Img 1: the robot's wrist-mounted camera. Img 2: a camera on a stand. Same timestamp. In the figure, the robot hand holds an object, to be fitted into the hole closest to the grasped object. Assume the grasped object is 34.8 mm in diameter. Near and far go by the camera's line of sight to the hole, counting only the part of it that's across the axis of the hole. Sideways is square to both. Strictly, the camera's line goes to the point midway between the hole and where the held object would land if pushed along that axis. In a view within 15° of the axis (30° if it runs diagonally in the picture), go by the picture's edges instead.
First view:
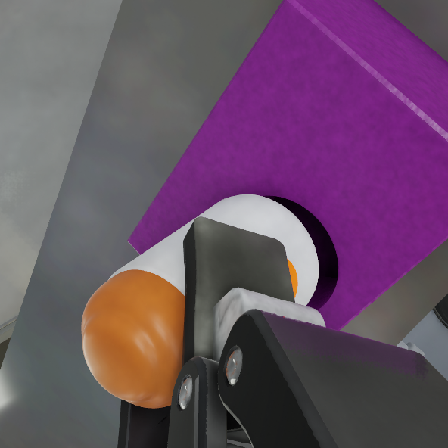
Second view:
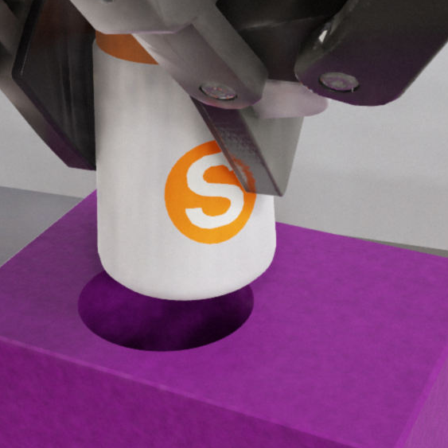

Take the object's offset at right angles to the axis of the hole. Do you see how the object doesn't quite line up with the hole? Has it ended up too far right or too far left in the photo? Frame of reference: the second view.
It's ended up too far right.
